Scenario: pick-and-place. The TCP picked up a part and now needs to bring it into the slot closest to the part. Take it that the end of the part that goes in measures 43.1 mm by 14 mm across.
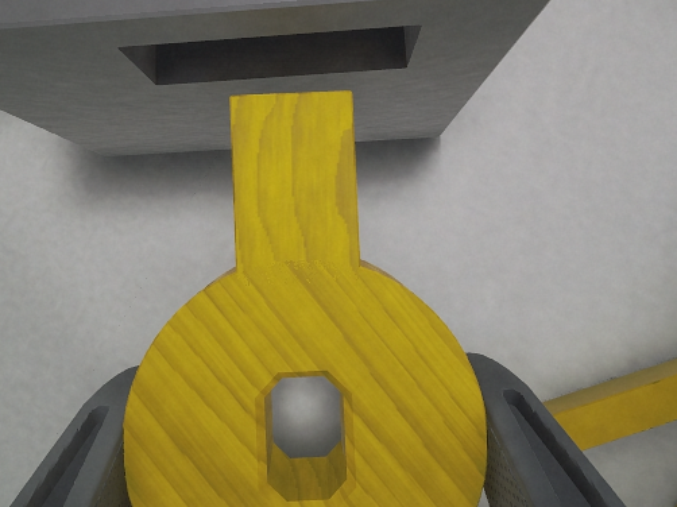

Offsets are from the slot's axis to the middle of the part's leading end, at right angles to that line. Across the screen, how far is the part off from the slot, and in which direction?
2.6 mm to the right
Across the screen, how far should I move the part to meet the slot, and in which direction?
2.6 mm to the left
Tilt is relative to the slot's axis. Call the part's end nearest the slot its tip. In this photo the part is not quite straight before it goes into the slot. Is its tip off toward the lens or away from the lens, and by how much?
Toward the lens, 6.9°
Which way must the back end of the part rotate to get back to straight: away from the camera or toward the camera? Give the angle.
Toward the camera, 6.9°
